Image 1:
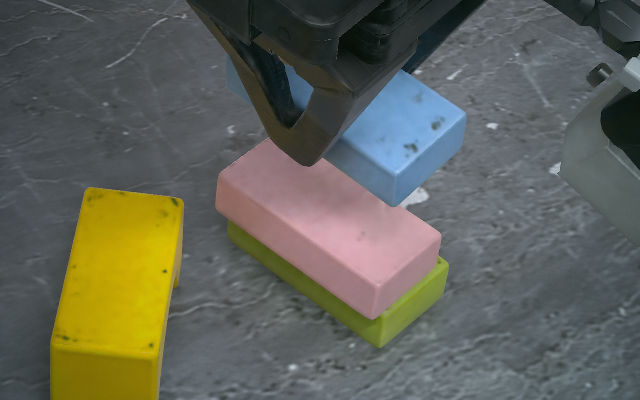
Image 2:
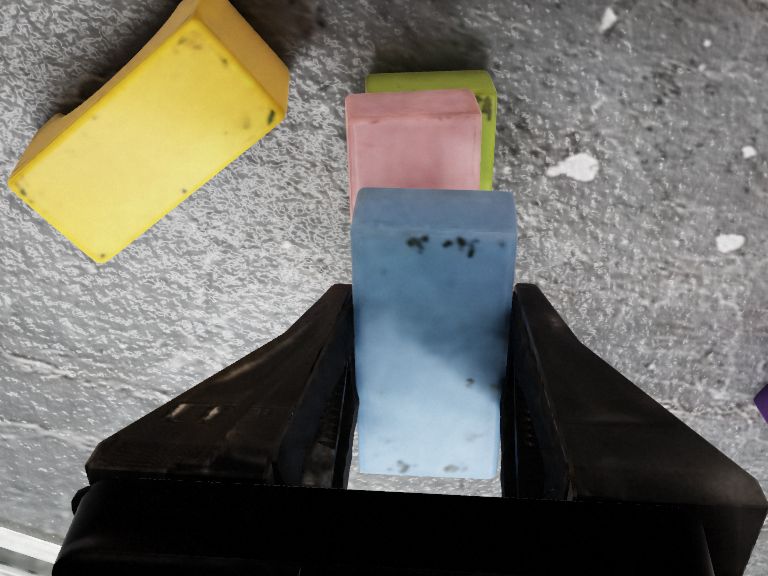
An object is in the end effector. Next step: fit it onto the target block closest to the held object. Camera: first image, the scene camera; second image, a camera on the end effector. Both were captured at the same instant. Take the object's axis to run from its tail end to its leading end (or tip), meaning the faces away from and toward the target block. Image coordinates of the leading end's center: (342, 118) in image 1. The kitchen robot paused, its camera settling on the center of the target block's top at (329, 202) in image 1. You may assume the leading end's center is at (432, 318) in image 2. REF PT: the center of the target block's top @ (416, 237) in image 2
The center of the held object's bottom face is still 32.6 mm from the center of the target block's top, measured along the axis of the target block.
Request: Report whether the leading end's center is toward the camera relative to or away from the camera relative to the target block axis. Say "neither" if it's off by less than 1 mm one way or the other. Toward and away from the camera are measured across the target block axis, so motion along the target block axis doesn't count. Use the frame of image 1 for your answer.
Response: neither
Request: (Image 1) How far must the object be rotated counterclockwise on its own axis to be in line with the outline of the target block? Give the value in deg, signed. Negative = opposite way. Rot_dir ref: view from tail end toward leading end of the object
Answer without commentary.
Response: +0.8
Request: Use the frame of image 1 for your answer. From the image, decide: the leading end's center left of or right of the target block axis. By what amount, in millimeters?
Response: 0 mm
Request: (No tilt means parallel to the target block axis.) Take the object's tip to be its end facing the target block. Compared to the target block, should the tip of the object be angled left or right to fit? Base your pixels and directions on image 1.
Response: Left.
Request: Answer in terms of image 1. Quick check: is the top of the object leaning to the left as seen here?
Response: Yes.
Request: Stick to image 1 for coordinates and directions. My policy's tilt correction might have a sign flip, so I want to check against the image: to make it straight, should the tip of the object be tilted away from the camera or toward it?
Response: The tip should be tilted toward the camera.
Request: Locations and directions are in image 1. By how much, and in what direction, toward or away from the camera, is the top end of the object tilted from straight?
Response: 7.9° toward the camera
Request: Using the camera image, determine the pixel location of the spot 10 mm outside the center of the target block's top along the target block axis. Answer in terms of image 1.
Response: (333, 177)
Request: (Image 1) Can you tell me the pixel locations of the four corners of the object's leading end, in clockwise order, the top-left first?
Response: (223, 88), (295, 32), (463, 148), (393, 212)
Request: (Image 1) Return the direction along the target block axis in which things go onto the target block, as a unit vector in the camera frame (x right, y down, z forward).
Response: [-0.11, 0.70, 0.71]
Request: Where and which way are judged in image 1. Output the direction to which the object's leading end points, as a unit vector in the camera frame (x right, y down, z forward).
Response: [-0.03, 0.60, 0.80]
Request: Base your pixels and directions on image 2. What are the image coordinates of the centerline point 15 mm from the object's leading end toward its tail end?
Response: (429, 366)
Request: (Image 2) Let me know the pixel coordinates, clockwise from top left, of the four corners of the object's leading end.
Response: (356, 183), (514, 188), (494, 430), (364, 424)
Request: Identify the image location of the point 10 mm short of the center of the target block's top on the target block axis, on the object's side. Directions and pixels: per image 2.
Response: (420, 260)
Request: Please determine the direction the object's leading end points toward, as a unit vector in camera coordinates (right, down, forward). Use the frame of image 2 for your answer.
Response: [0.08, -0.58, 0.81]
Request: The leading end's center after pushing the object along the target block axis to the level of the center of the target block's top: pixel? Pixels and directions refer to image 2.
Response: (416, 237)
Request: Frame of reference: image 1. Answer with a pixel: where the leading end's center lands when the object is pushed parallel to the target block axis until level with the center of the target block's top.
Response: (329, 202)
